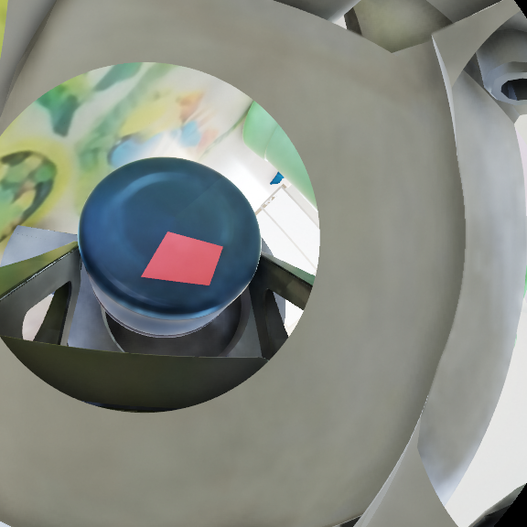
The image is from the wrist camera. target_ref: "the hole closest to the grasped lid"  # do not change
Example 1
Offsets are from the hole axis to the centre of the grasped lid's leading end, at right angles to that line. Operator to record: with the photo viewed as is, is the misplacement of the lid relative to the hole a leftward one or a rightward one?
Leftward

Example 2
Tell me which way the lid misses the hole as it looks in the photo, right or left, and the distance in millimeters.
Left, 8 millimeters

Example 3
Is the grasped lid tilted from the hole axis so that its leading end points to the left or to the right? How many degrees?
Left, 3°

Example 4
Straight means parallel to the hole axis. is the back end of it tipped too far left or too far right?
right

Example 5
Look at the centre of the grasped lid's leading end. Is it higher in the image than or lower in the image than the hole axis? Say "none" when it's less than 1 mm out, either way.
Higher

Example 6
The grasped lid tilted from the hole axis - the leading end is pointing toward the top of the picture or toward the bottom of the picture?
Down

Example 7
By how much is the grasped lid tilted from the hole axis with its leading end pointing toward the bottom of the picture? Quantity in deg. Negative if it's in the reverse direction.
8

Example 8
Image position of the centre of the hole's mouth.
[177, 296]

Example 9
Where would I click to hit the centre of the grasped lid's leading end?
[162, 265]

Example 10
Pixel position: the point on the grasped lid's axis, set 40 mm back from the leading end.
[174, 217]

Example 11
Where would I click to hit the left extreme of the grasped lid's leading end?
[89, 260]

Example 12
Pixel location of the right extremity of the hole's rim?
[250, 296]

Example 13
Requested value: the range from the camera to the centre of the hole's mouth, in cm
14.3 cm

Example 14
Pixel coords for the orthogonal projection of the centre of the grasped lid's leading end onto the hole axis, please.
[178, 294]

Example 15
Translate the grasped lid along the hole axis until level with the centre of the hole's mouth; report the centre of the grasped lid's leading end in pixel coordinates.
[162, 268]

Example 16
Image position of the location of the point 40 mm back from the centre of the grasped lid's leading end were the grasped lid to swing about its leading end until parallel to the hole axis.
[169, 231]

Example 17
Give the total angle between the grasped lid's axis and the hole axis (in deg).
9°
